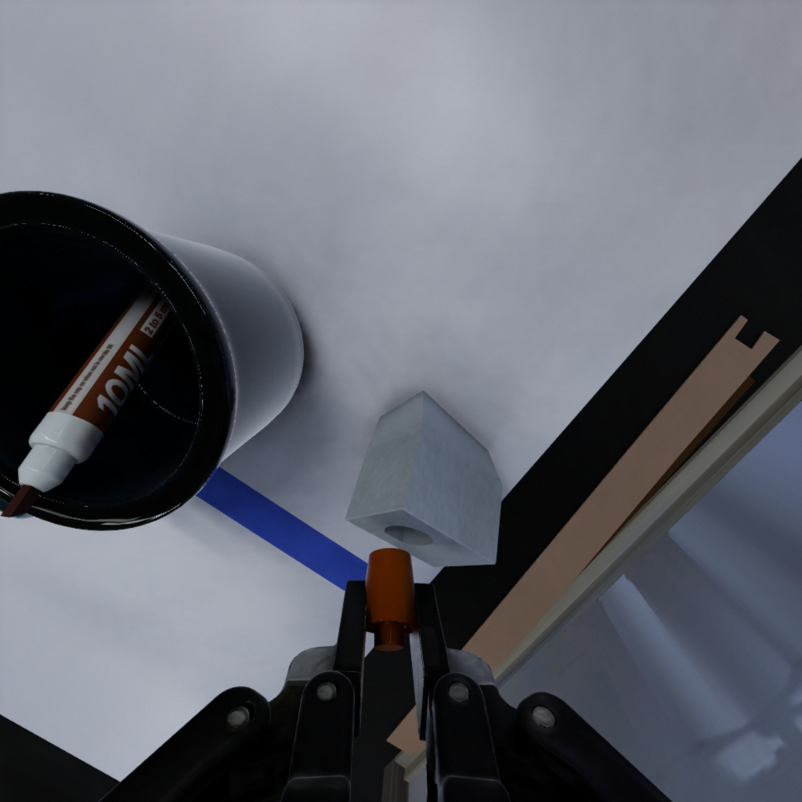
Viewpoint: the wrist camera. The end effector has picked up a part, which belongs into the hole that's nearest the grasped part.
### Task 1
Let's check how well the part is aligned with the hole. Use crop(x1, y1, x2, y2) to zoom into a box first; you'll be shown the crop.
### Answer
crop(280, 470, 500, 690)
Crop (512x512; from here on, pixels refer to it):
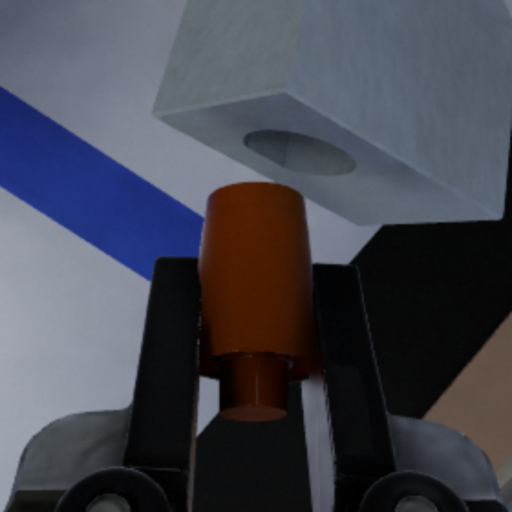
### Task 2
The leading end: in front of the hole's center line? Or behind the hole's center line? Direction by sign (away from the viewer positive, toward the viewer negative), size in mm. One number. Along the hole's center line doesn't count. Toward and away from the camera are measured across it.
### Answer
-4.4
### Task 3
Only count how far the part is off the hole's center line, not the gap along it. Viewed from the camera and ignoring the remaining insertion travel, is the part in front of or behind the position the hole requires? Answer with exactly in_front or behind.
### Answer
in_front
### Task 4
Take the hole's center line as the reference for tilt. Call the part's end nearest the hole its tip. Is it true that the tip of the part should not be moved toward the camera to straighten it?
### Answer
No
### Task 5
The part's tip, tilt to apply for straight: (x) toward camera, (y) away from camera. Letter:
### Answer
x
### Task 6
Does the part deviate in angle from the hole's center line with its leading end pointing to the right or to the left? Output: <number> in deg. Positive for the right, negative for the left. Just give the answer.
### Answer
-12.7
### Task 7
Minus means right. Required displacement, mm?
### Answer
-4.9 mm
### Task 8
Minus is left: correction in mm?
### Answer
4.9 mm
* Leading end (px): x=255, y=200
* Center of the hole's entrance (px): x=299, y=153
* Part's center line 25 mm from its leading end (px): x=253, y=386
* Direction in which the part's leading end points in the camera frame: [-0.01, -0.74, 0.67]
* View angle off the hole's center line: 72.0 degrees
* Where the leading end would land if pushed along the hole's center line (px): x=271, y=137
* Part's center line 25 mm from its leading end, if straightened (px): x=212, y=384
